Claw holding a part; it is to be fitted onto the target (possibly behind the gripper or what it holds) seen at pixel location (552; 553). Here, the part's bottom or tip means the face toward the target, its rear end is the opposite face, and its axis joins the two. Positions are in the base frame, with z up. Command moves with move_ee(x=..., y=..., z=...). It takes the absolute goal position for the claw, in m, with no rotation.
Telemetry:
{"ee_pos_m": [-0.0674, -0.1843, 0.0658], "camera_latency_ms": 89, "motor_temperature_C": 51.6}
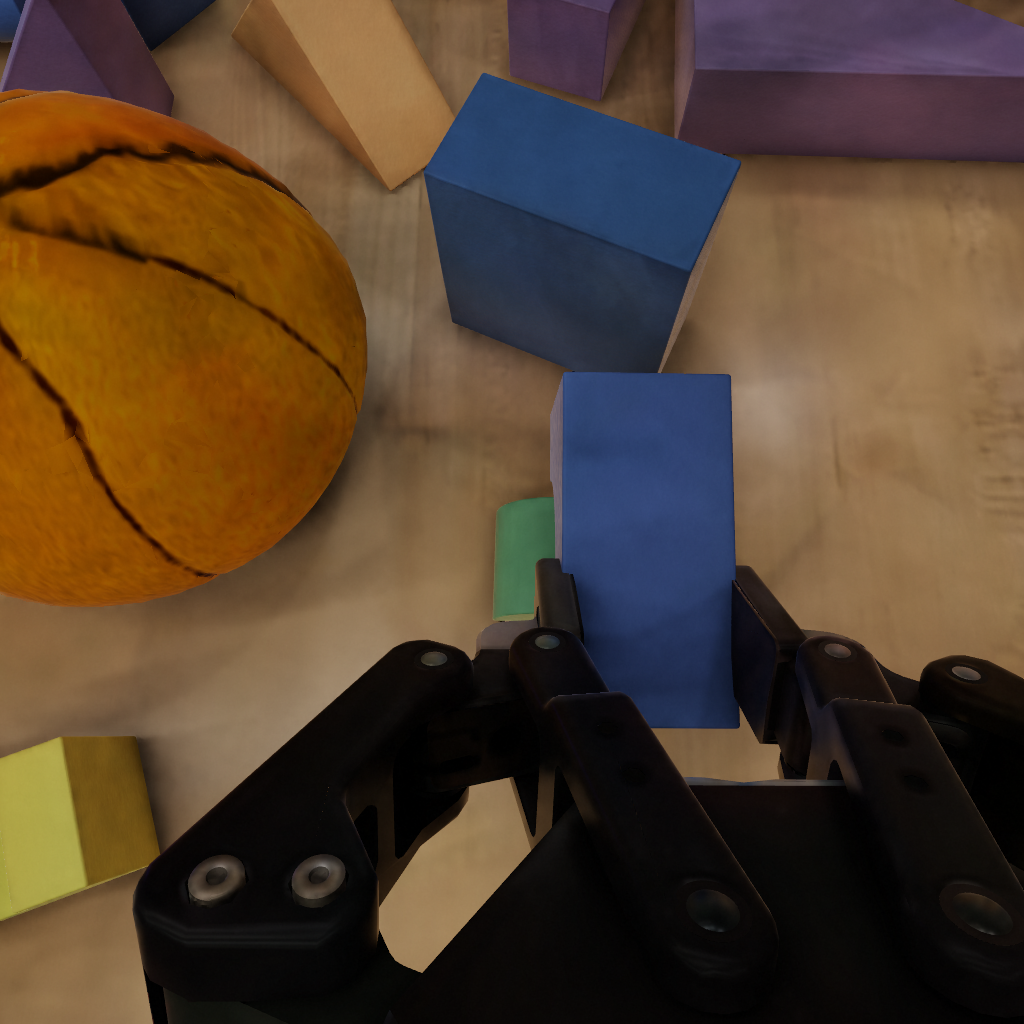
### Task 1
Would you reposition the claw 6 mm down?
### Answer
move_ee(x=-0.0674, y=-0.1843, z=0.0598)
